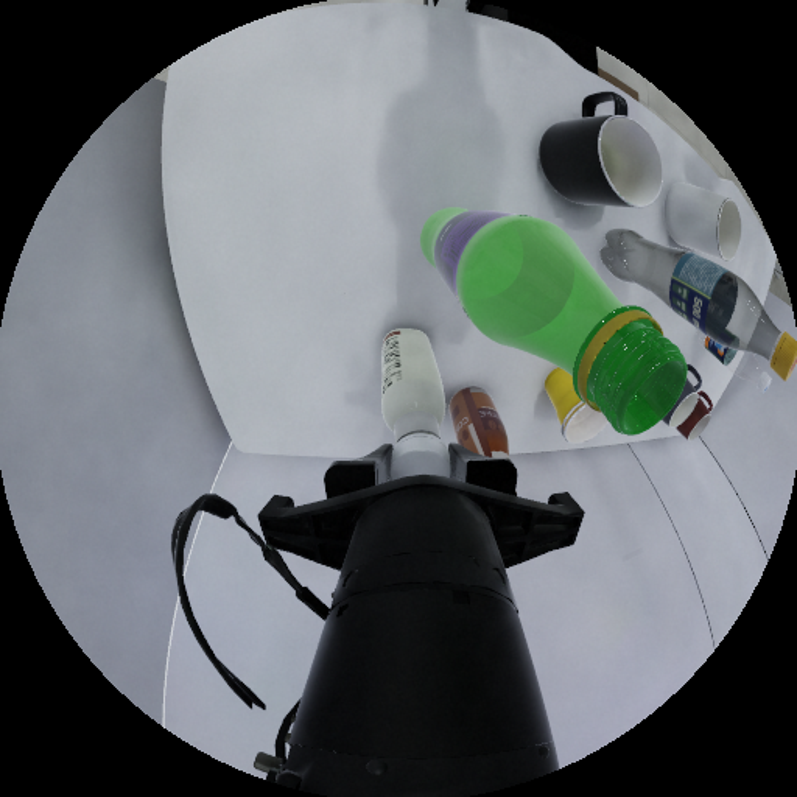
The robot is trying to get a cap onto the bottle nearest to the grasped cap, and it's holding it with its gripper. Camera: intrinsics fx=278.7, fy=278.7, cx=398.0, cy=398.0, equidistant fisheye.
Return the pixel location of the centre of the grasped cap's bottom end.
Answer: [420, 457]
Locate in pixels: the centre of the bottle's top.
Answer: [418, 446]
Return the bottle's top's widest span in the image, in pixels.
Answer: 47
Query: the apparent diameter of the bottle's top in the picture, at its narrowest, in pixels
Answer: 30
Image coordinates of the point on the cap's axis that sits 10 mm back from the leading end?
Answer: [420, 466]
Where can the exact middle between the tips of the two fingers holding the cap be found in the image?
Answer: [420, 458]
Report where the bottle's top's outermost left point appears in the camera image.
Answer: [395, 449]
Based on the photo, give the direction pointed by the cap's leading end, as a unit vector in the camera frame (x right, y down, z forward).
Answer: [0.06, -0.41, 0.91]
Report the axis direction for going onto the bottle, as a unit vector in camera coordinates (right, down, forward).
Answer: [-0.05, -0.63, 0.77]
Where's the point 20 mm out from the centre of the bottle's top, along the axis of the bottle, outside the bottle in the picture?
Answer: [421, 468]
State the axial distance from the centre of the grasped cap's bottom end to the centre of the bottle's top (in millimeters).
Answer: 13.5
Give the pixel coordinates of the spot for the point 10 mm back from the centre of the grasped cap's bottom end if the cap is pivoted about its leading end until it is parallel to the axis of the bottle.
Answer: [422, 469]
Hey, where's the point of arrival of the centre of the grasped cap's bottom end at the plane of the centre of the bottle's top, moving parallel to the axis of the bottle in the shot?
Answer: [418, 442]
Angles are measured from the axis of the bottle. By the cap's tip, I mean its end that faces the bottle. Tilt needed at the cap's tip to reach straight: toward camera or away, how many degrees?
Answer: Toward, 16°
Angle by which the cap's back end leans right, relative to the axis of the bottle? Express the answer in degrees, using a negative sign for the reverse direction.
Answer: -4
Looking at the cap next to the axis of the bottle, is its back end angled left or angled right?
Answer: Left
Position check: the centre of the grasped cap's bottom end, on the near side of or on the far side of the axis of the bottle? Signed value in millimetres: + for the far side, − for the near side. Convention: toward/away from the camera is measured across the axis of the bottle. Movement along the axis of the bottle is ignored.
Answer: -3.7
